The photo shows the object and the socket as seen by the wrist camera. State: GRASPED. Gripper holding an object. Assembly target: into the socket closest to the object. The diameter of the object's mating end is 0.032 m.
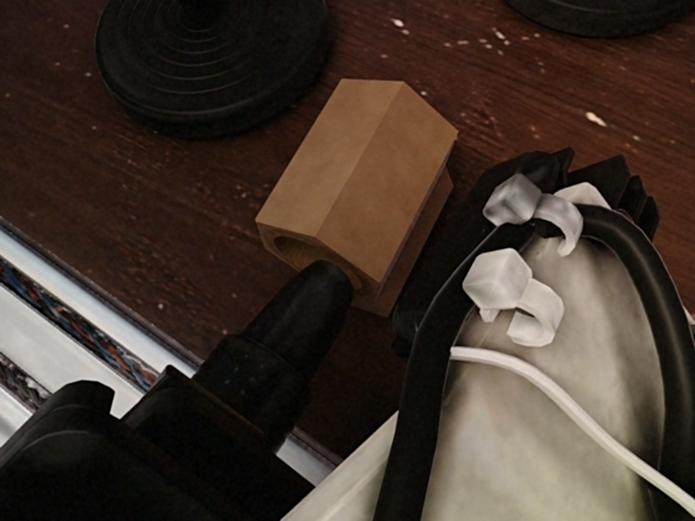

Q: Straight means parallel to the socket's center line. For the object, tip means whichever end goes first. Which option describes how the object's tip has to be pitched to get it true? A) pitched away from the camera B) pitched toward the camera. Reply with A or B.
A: B
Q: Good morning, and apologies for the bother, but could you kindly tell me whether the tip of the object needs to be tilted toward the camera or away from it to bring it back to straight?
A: Toward
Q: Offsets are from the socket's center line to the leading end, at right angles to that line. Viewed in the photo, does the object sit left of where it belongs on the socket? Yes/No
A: No
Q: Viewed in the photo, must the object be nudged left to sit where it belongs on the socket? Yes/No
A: Yes
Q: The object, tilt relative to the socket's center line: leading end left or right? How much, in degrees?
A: right, 7 deg
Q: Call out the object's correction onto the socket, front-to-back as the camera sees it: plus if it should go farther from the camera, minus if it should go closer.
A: +15 mm
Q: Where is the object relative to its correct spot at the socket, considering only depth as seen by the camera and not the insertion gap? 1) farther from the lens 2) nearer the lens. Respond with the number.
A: 2
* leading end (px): (335, 276)
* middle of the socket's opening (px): (317, 264)
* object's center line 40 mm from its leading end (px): (261, 378)
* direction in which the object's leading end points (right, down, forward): [0.53, -0.74, 0.42]
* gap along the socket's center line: 5 mm
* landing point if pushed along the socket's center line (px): (342, 264)
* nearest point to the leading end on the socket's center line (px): (311, 275)
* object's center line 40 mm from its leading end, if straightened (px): (274, 389)
